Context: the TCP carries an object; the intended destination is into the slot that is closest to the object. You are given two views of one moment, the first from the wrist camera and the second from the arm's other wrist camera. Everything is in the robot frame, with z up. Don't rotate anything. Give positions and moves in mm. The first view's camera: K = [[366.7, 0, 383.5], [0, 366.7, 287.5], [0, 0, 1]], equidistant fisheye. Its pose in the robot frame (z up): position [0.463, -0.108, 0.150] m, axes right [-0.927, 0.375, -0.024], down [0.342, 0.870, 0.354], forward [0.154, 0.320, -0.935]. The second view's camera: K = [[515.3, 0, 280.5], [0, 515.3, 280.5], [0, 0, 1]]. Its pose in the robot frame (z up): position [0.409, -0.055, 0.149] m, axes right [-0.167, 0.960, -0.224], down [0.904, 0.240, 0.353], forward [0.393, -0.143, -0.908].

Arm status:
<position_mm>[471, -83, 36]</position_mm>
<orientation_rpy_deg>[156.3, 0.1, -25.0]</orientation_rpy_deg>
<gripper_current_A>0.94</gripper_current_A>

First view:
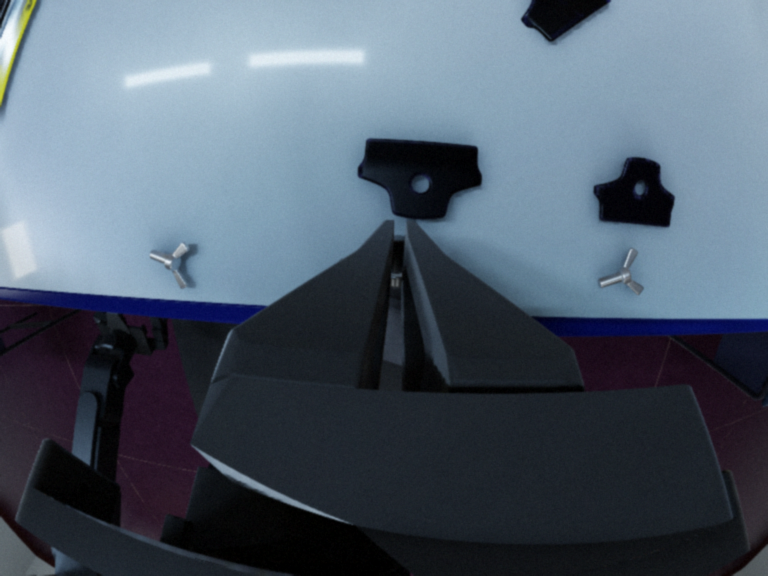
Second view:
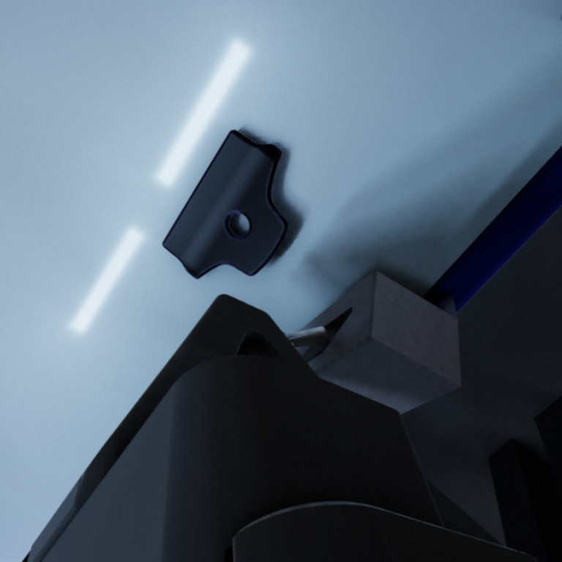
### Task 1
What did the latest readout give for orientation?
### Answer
[156.3, 0.1, -25.0]
